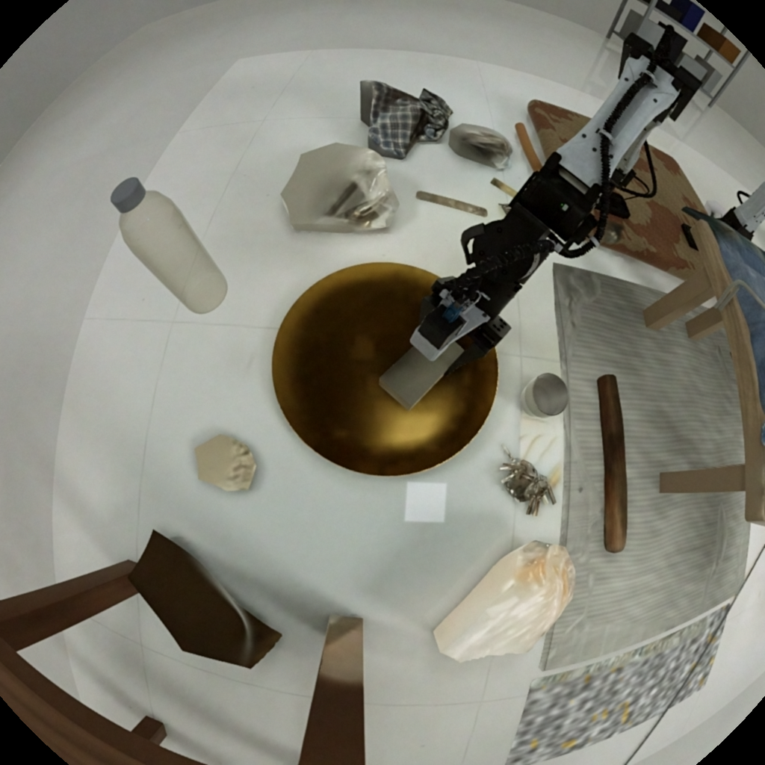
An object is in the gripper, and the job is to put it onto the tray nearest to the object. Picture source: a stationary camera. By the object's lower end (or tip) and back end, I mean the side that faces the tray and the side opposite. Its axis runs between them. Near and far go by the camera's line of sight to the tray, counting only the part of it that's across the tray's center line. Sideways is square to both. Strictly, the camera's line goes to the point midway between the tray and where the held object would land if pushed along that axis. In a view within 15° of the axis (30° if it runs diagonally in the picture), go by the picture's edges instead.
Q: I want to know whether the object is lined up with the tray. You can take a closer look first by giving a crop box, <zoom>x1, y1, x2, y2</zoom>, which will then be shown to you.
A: <zoom>370, 310, 500, 440</zoom>
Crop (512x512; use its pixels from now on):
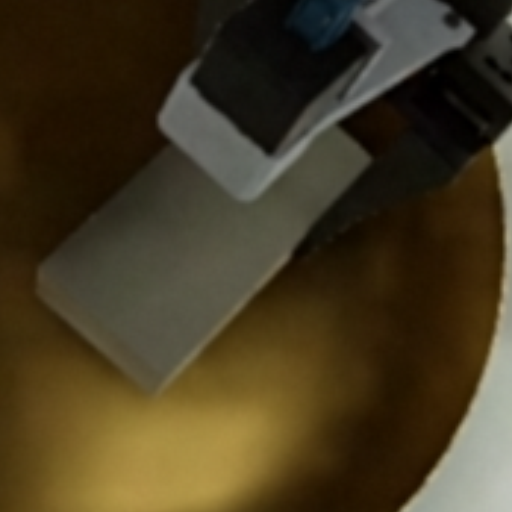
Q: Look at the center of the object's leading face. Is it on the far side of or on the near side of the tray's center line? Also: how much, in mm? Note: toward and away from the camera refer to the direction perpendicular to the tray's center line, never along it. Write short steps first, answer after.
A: Lower end at (201, 241), tray at (159, 220)
Gap along the axis ≈ 2.3 mm
Pushed straight on, it lands at (200, 243)
Its miss has a component of 4.5 px to the near side
Scale that way ≈ 2.76 px/mm
Offset = 4.5 / 2.76 = 1.6 mm
Answer: 1.6 mm to the near side
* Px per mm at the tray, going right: 2.9
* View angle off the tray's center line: 18°
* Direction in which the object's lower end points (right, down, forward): [-0.04, 0.27, 0.96]
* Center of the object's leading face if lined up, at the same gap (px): (160, 218)
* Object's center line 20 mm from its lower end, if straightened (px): (209, 224)
